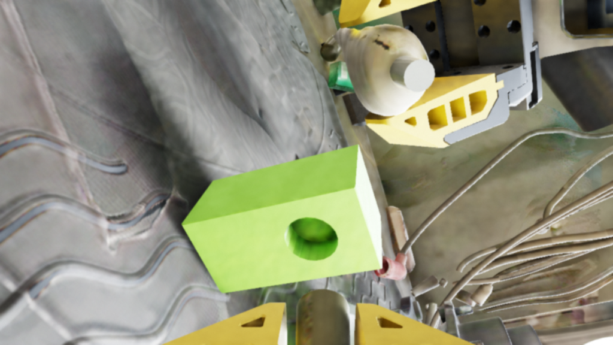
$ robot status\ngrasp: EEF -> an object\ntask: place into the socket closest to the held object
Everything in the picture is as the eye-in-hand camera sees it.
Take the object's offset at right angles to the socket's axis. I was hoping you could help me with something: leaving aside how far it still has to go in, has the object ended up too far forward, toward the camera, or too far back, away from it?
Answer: forward
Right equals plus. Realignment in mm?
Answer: -7 mm
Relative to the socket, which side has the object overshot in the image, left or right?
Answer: Right
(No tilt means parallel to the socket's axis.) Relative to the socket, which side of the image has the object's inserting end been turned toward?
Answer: Left
